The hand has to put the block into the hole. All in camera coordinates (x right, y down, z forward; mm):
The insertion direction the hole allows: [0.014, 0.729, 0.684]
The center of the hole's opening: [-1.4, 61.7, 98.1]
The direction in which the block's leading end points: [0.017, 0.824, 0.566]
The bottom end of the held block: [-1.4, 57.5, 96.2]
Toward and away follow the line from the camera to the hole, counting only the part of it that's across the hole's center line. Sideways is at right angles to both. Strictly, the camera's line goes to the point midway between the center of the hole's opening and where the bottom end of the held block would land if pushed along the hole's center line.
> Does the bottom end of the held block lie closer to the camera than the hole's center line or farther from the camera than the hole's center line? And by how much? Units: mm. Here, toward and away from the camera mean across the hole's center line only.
2 mm farther

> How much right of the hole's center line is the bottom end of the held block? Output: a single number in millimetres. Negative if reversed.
0

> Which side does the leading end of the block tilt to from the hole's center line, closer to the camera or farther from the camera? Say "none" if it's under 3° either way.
Closer
